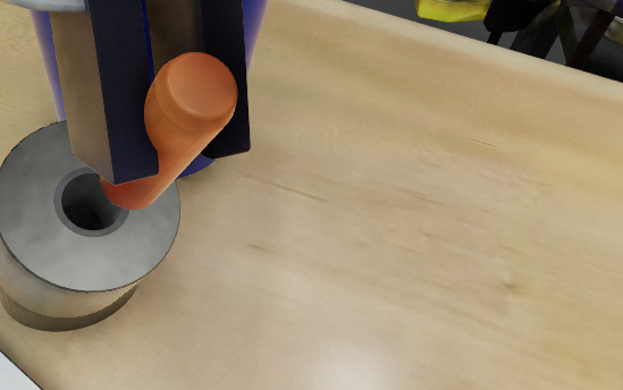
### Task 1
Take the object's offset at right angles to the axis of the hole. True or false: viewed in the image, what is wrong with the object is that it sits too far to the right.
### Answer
True
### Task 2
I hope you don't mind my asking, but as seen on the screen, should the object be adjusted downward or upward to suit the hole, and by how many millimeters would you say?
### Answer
Upward, 4 mm
